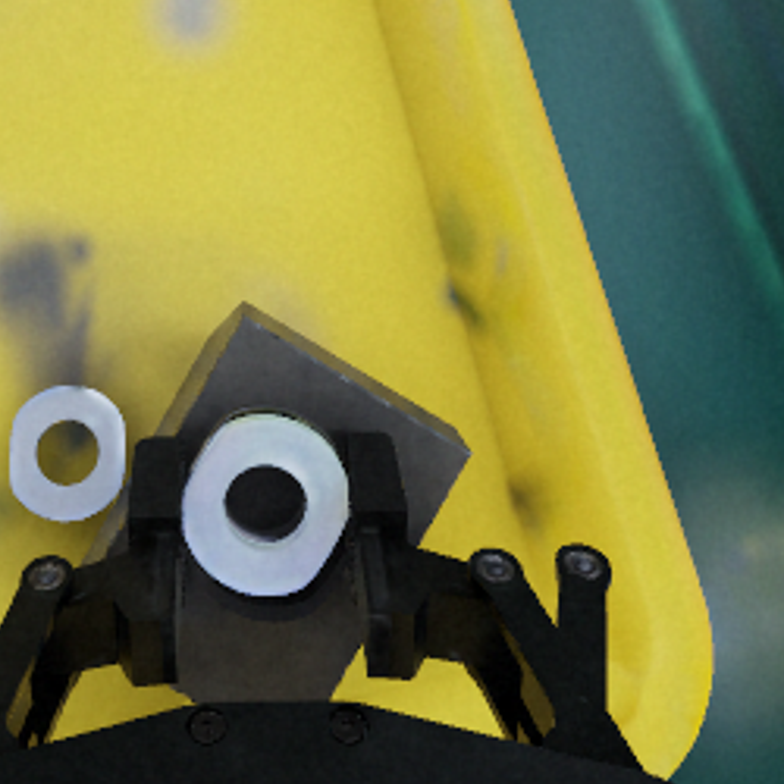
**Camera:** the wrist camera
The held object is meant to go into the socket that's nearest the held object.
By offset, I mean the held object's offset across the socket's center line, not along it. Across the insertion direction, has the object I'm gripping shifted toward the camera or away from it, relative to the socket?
It has shifted toward the camera.
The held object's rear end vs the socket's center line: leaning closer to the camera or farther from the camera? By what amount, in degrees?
farther, 1°
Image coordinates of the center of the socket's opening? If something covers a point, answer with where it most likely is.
(271, 529)
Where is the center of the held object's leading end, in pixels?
(263, 486)
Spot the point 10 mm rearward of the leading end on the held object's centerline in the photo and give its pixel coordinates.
(265, 508)
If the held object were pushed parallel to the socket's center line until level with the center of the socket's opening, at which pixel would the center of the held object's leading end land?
(263, 478)
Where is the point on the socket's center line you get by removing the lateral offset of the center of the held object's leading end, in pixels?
(271, 539)
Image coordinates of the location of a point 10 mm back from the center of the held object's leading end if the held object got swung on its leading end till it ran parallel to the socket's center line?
(264, 508)
